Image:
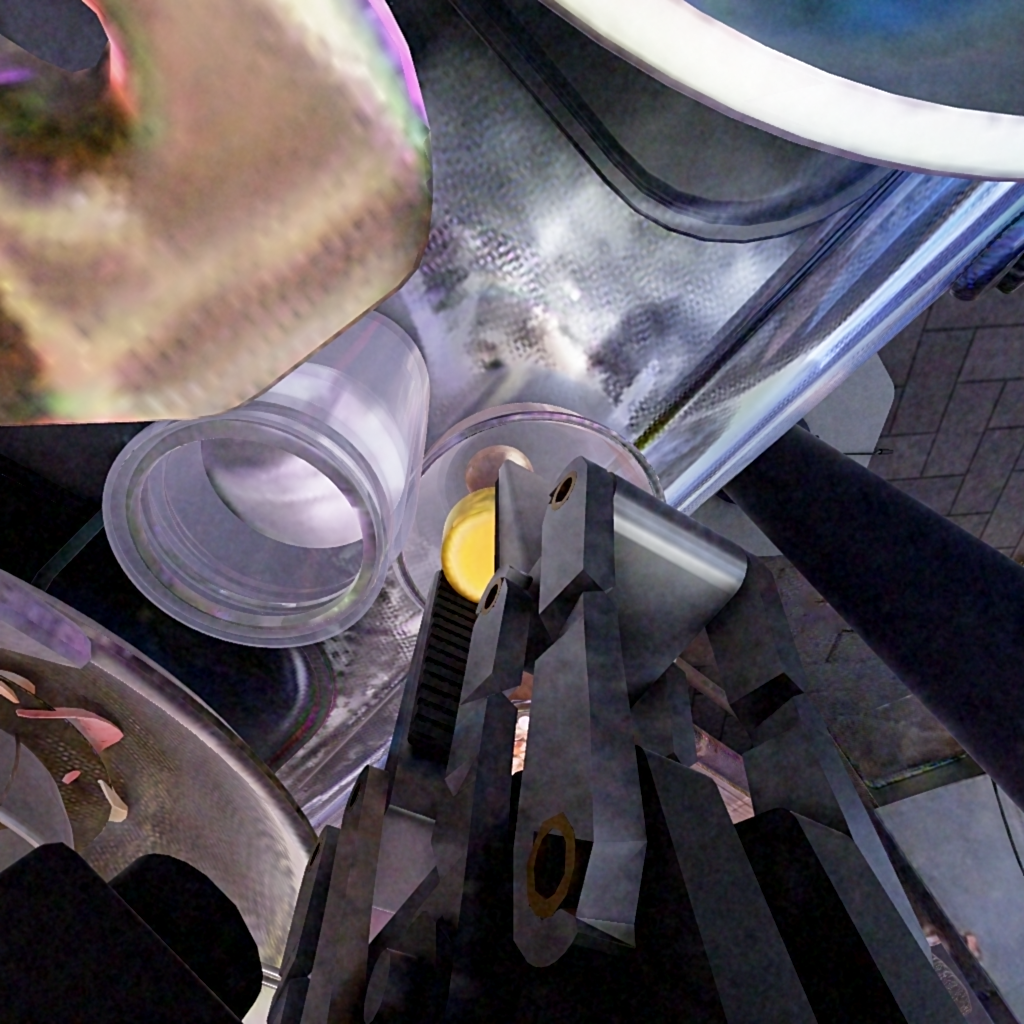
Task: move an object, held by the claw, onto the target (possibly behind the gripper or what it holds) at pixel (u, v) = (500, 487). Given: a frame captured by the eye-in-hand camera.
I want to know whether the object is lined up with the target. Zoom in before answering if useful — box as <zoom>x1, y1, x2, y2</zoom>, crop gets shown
<zoom>390, 410, 580, 600</zoom>
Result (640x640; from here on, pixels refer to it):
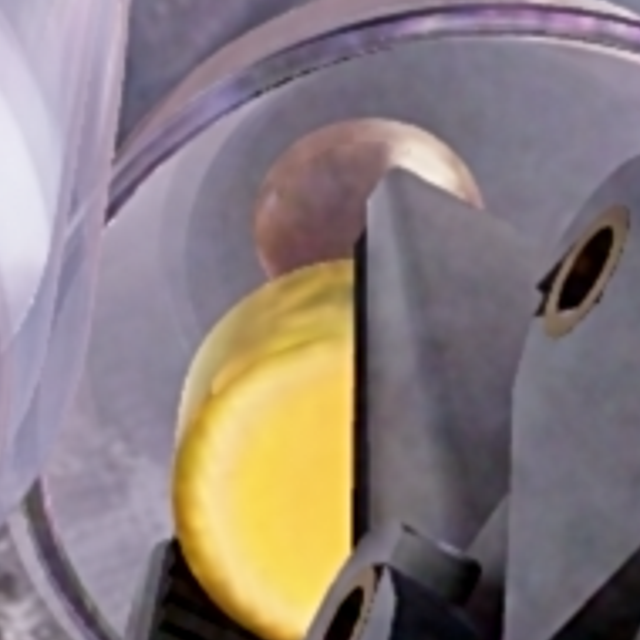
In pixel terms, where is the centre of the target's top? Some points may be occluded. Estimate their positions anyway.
(372, 259)
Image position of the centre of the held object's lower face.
(357, 422)
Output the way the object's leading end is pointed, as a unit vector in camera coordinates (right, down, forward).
[-0.08, -0.44, 0.90]
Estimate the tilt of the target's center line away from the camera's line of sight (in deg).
27 degrees
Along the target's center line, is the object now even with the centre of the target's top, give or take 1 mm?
no
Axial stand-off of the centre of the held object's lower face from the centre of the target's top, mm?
32 mm
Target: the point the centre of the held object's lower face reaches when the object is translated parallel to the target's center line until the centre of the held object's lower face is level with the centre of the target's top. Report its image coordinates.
(344, 262)
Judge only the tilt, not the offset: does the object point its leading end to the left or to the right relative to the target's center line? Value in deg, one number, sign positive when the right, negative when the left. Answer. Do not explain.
-1
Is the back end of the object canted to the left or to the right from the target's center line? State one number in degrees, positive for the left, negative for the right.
-1
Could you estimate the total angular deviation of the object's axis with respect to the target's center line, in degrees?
3 degrees
